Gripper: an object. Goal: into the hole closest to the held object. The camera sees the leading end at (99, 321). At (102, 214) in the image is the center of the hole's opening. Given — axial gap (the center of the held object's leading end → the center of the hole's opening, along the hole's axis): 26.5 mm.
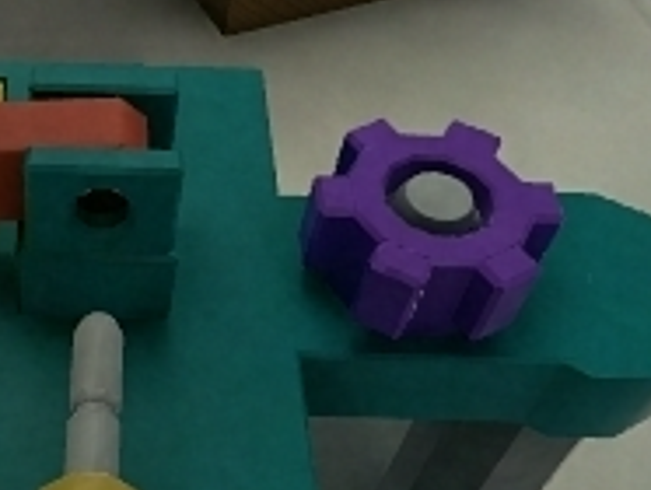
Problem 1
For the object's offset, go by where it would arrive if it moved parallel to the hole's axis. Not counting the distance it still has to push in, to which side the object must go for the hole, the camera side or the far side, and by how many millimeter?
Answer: To the far side, 2.1 mm.
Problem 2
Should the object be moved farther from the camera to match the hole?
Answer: Yes
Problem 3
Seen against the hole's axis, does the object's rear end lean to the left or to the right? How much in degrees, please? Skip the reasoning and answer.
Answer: 1° left
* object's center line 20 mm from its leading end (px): (94, 420)
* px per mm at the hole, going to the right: 5.5
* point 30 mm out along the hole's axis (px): (98, 345)
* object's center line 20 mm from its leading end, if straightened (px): (96, 422)
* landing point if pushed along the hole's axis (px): (102, 206)
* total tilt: 2°
